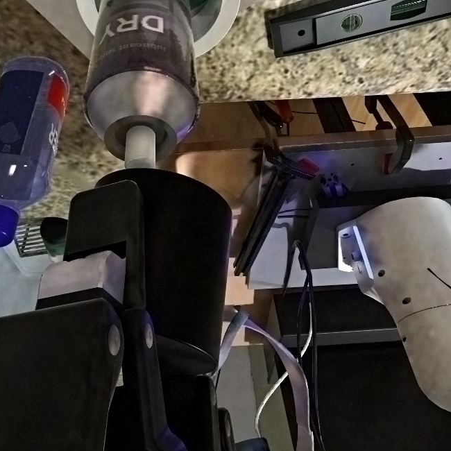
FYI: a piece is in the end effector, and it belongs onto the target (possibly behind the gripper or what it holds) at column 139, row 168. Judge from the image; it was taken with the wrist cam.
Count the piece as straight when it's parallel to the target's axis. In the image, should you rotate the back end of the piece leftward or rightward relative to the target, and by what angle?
Rightward, 12°
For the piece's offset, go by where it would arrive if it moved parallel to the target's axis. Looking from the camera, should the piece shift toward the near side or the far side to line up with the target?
Near side
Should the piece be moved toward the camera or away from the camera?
toward the camera
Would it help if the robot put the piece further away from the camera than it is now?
No
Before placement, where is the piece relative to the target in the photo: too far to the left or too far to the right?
It's too far to the right.
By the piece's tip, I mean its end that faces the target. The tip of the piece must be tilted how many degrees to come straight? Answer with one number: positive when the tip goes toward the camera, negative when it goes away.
-3°
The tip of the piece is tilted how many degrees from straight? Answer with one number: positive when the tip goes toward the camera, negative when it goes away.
+3°
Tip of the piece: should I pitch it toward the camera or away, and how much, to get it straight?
Away, 3°
